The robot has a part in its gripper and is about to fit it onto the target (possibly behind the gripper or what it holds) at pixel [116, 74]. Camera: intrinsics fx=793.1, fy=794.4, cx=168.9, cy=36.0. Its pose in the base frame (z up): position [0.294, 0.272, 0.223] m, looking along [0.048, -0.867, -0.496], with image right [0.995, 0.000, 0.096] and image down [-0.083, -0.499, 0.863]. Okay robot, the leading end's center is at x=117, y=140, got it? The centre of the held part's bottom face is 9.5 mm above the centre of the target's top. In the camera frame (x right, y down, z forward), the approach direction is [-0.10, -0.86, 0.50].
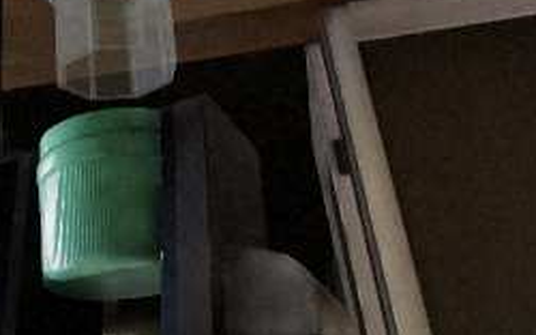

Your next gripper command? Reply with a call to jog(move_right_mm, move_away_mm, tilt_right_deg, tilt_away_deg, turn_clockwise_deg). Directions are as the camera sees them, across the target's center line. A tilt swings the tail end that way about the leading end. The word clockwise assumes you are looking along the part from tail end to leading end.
jog(0.6, -4.8, -1, 0, 0)
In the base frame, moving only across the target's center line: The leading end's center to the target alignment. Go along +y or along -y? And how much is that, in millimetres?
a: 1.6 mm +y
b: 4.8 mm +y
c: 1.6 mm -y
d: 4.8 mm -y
b
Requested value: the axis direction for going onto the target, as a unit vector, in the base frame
[0.00, 0.00, -1.00]
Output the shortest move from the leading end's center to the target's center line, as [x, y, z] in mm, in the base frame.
[0.7, 4.8, 0.0]
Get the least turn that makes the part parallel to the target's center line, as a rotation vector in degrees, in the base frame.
[0, -1, 0]
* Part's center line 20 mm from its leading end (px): x=127, y=264
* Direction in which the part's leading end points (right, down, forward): [-0.11, -0.86, 0.50]
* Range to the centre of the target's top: 12.9 cm
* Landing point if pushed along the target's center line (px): x=113, y=87
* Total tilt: 1°
